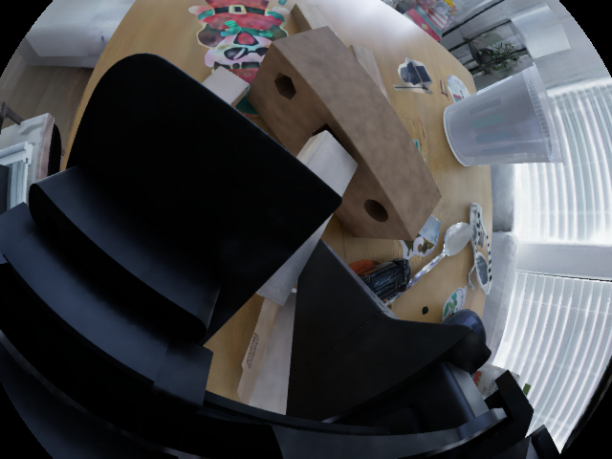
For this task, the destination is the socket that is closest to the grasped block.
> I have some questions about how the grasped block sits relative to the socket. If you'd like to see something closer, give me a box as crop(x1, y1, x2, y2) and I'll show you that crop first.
crop(280, 80, 400, 200)
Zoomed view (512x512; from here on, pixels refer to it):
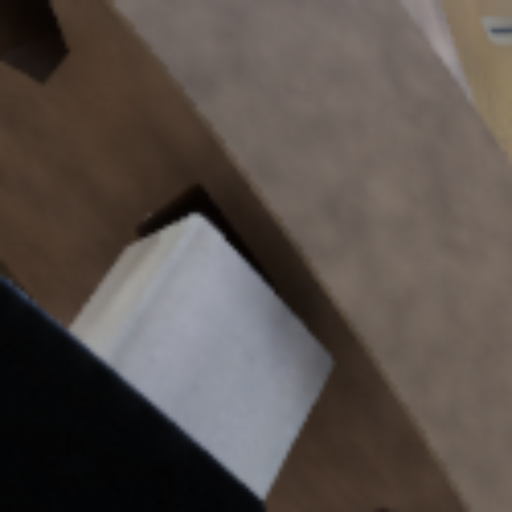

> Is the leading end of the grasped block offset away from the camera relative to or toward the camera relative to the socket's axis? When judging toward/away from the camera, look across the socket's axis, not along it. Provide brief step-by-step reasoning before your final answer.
Leading end at (230,303), socket at (228,293)
Gap along the axis ≈ 4.4 mm
Pushed straight in, it lands at (254,284)
Its miss has a component of 25.0 px toward the camera
Scale that way ≈ 4.93 px/mm
Offset = 25.0 / 4.93 = 5.1 mm
=> toward

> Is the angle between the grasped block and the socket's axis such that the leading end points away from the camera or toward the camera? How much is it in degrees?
away, 2 deg

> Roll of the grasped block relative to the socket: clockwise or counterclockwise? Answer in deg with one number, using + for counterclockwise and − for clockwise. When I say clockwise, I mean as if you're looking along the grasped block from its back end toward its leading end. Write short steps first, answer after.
Across its leading end, its midline runs from (159,229) to (295,373)
Matched to the socket, that would run from (151,234) to (304,370)
So it's rolled about 8° clockwise
=> -8

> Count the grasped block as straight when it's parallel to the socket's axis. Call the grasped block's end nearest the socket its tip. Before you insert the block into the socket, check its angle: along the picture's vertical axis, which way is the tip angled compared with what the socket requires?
Up

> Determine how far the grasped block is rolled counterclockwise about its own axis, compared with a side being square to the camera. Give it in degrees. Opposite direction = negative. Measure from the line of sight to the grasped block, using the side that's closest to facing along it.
-26

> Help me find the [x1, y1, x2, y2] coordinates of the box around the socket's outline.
[132, 179, 331, 394]

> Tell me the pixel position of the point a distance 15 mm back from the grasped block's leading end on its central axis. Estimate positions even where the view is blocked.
(173,397)

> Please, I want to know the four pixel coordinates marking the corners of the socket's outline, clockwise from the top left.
(132,228), (197,179), (331,366), (254,394)

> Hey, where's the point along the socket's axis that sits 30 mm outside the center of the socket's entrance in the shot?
(55,434)

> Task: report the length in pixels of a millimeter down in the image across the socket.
8.1

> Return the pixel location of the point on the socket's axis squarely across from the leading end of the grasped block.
(205,311)
